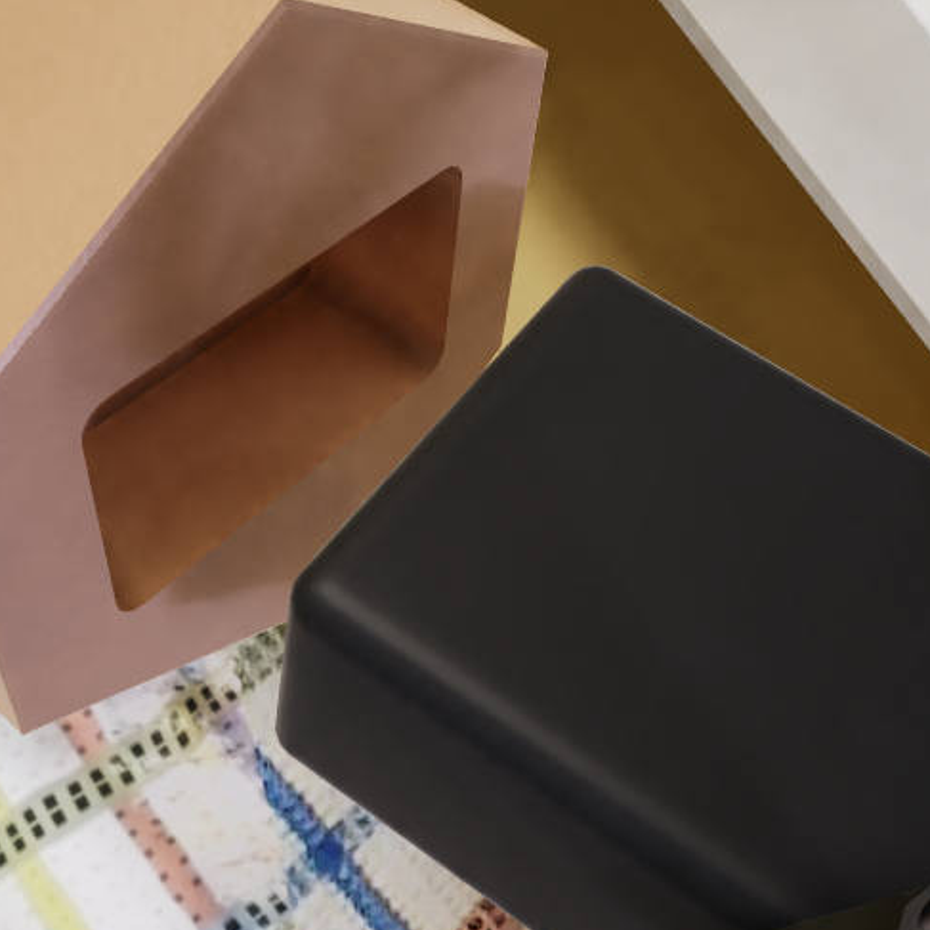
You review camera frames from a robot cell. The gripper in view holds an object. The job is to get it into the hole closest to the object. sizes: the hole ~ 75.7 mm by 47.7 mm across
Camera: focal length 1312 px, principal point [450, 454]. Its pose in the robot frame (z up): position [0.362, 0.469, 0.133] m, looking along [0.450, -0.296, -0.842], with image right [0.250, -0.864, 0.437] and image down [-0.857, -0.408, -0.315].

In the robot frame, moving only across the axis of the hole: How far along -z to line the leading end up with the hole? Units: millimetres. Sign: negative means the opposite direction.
-0.6

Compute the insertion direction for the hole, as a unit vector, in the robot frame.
[0.44, 0.77, -0.47]

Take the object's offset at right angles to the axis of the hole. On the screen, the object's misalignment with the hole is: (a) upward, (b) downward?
(b) downward

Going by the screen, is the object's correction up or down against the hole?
The correction is up on the screen.

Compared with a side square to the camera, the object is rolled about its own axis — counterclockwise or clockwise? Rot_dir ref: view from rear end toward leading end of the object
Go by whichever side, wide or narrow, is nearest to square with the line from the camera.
clockwise

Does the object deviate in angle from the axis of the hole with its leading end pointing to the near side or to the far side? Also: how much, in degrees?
9 degrees to the near side

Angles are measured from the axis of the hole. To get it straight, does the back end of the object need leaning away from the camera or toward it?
Toward the camera

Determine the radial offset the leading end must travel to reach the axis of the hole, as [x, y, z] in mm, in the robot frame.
[0.5, 0.1, 0.6]

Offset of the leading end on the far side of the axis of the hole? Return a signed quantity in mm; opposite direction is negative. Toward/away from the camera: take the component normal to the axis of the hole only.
0.4

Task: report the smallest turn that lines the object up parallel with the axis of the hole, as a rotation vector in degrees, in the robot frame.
[-7, 0, -6]

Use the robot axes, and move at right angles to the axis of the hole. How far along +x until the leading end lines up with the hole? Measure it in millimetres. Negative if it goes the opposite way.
0.5

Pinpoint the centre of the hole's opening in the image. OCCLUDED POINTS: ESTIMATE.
[294, 387]

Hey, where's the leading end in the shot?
[426, 490]

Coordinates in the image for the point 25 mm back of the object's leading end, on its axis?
[570, 583]

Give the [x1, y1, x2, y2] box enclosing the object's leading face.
[265, 252, 583, 733]

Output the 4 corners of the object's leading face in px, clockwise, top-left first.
[583, 252], [524, 428], [265, 733], [281, 581]

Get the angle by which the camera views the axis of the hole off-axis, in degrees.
61

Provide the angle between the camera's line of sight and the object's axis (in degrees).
77

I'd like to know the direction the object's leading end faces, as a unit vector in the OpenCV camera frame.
[-0.82, -0.53, 0.22]

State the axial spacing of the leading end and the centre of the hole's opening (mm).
27.5

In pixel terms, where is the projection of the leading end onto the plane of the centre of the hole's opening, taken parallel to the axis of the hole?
[292, 391]

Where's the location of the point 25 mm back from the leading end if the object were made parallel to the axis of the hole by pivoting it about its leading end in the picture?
[561, 588]

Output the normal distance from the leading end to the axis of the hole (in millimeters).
0.8
